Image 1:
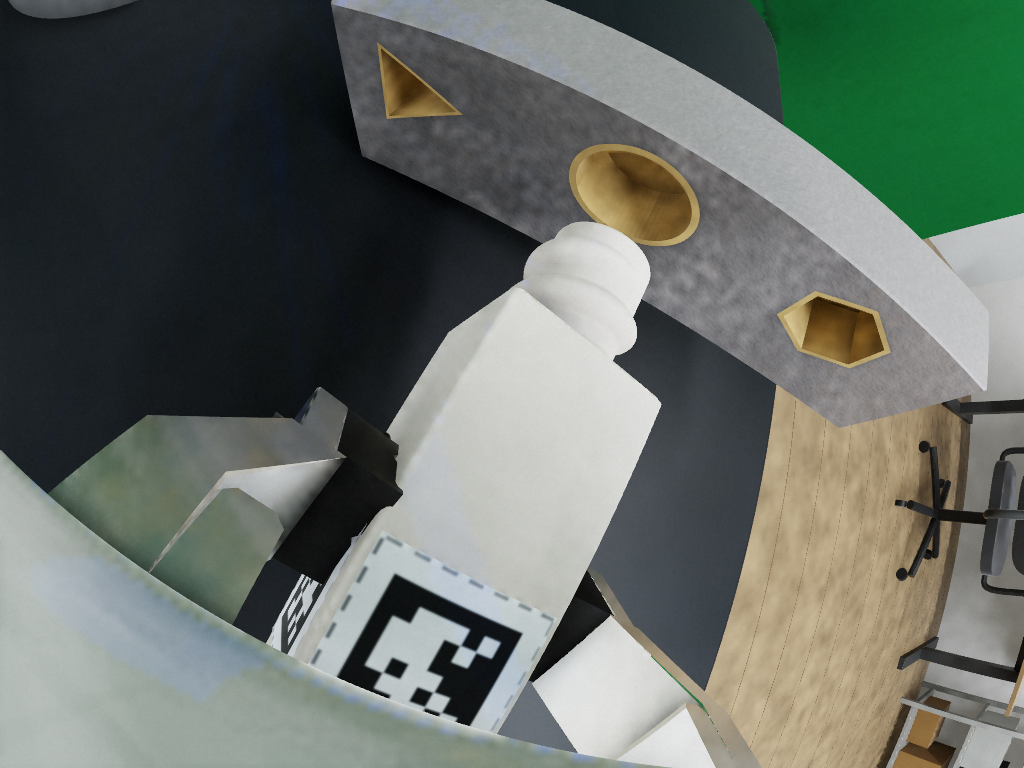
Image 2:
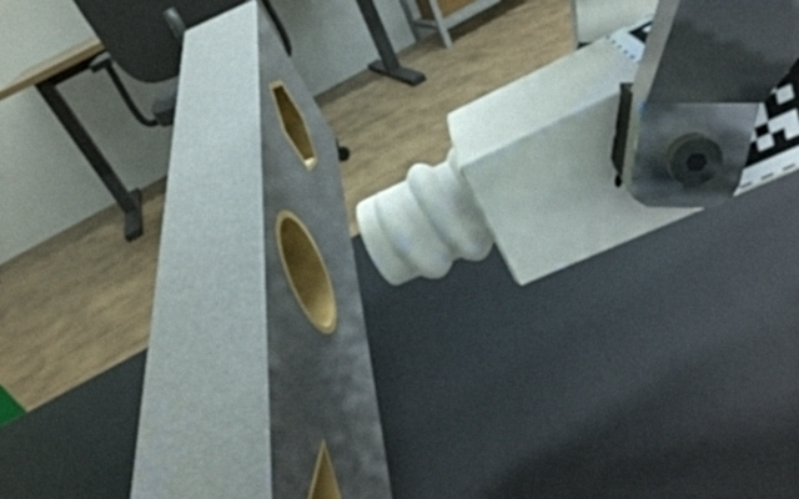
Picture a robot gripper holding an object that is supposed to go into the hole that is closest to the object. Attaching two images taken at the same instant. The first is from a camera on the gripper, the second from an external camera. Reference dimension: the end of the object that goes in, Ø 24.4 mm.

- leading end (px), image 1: [602, 258]
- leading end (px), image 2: [377, 244]
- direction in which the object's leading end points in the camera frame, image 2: [-0.89, 0.40, 0.22]
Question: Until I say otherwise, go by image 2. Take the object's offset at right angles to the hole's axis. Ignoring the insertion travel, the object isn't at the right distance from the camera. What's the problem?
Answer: It's too far from the camera.
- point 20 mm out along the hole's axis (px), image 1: [595, 268]
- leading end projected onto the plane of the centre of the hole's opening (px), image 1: [633, 200]
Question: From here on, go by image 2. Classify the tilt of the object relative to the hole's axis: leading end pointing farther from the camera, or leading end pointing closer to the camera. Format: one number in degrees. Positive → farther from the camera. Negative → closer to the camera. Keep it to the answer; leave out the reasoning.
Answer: 3.7
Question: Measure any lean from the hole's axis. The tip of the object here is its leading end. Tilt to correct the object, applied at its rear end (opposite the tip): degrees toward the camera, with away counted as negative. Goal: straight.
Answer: -3.7°
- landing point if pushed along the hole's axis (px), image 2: [308, 271]
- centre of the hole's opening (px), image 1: [632, 198]
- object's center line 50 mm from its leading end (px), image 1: [476, 491]
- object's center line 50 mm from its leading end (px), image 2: [591, 146]
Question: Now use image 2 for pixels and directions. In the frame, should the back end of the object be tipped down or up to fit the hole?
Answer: down
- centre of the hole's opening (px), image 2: [308, 271]
